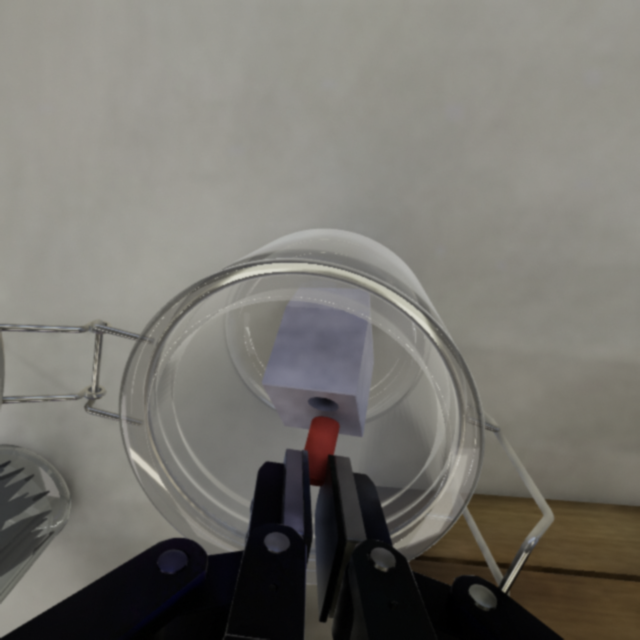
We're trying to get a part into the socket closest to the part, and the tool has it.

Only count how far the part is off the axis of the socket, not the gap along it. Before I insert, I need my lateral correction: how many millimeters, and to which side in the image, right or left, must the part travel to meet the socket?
2.0 mm, left

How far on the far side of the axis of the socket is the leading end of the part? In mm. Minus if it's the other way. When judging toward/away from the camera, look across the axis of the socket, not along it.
+7.0

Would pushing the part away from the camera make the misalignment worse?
Yes

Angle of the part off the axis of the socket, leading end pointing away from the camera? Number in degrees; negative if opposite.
0

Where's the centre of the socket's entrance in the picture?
(323, 404)

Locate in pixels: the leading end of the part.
(326, 421)

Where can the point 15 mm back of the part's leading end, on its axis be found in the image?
(316, 467)

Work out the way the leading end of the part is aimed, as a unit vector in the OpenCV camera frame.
[0.21, -0.80, 0.57]

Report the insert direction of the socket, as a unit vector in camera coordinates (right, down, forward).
[0.20, -0.79, 0.57]

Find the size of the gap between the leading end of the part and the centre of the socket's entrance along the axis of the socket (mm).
2.5 mm

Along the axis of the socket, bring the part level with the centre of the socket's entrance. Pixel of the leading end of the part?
(327, 414)

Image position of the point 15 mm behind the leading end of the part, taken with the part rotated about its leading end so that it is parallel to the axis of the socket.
(316, 467)
